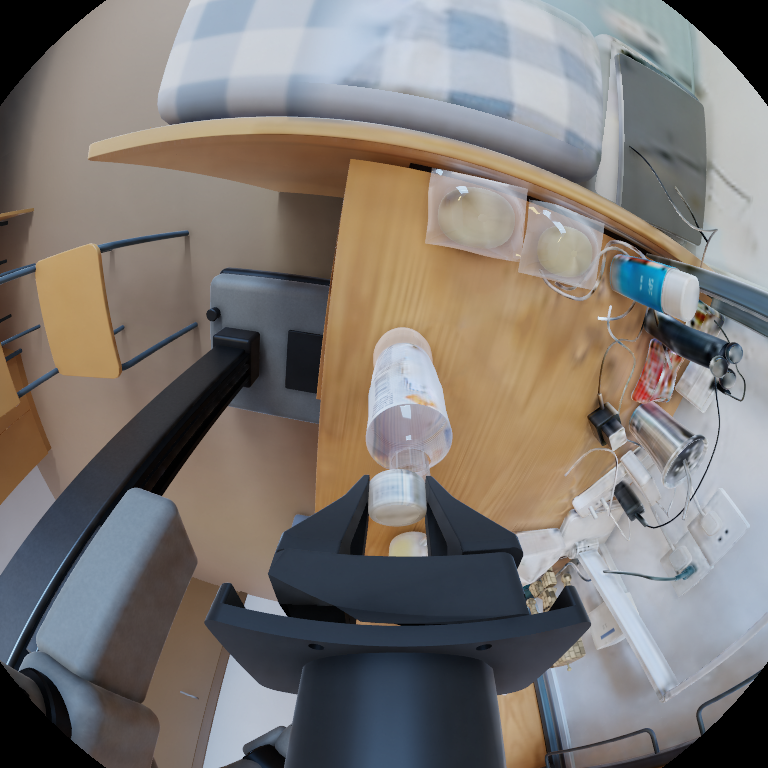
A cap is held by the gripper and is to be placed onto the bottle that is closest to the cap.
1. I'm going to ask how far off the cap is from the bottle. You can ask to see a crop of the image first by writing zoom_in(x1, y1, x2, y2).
zoom_in(300, 400, 460, 560)
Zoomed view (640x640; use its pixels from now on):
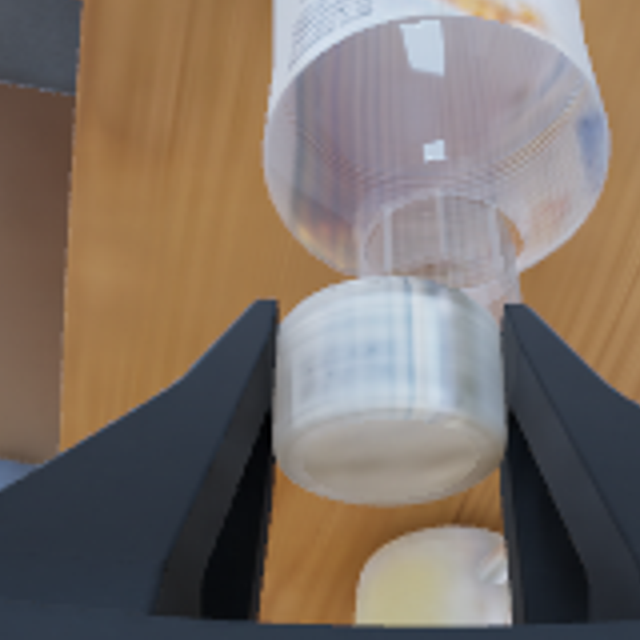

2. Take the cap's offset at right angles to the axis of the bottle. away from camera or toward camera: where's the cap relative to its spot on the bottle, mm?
toward camera, 12.7 mm

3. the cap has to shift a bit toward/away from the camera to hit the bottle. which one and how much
away, 12.7 mm

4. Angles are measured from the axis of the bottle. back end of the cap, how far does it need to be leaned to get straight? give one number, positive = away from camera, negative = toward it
-12°

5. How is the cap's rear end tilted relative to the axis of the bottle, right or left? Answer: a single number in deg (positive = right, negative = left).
0

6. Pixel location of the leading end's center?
(387, 332)

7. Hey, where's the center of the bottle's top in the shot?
(440, 313)

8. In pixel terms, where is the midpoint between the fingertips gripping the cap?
(389, 340)

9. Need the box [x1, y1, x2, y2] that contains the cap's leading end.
[283, 272, 489, 385]

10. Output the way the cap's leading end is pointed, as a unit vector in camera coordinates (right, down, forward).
[0.00, -0.63, 0.77]

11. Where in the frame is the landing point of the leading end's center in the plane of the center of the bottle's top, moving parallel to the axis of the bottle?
(385, 251)

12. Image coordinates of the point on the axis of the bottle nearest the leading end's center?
(445, 394)
